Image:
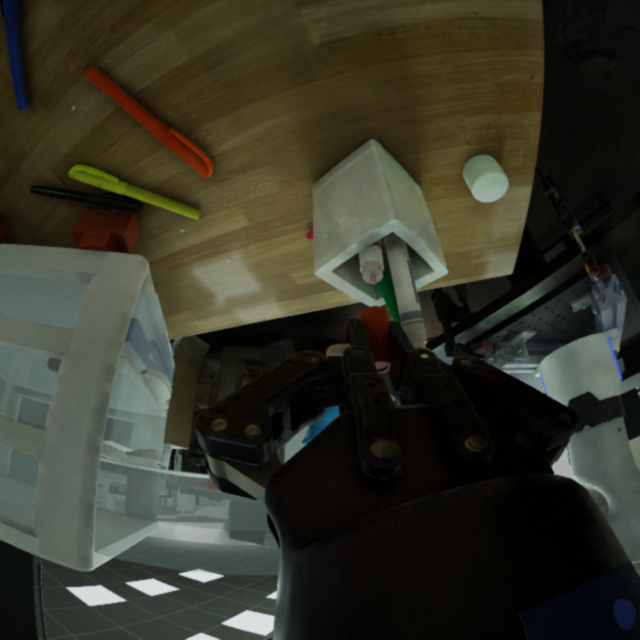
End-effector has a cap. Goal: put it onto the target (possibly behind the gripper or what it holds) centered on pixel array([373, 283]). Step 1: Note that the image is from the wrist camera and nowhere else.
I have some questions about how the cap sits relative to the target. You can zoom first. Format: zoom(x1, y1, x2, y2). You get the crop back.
zoom(330, 250, 450, 370)
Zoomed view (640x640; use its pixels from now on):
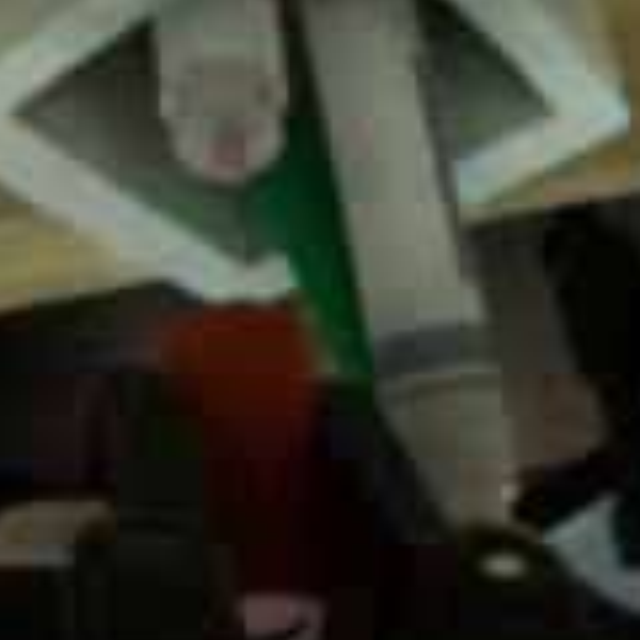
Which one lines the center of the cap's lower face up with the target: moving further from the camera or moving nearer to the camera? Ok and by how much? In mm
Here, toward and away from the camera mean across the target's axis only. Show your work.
Leading end at (232, 346), target at (232, 176)
Gap along the axis ≈ 18.7 mm
Pushed straight on, it lands at (214, 198)
Its miss has a component of 19.1 px further from the camera
Scale that way ≈ 5.37 px/mm
Offset = 19.1 / 5.37 = 3.6 mm
=> Nearer, 3.6 mm
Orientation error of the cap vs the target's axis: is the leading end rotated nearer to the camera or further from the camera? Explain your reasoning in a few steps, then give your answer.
Leading end at (232, 346)
30 mm back along its center line: (257, 601)
If it were straight, that would be at (261, 617)
The difference has a component of 14.5 px nearer to the camera
At about 3.82 px/mm, that's 14.5 / 3.82 = 3.8 mm
Its back end leans asin(3.8 / 30) = 7° that way, so its leading end points further from the camera
=> Further
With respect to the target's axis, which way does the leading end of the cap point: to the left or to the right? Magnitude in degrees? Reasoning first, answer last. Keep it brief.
Leading end at (232, 346)
30 mm back along its center line: (257, 601)
If it were straight, that would be at (261, 617)
The difference has a component of 2.5 px to the left
At about 10.59 px/mm, that's 2.5 / 10.59 = 0.2 mm
Its back end leans asin(0.2 / 30) = 0° that way
=> 0°
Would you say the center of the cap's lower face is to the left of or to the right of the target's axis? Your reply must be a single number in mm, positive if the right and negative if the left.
-2.2
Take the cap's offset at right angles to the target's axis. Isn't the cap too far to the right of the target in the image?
No
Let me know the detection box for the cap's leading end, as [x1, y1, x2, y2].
[156, 297, 308, 391]
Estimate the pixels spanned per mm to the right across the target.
9.3
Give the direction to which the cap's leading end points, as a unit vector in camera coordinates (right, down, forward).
[0.02, -0.80, 0.60]
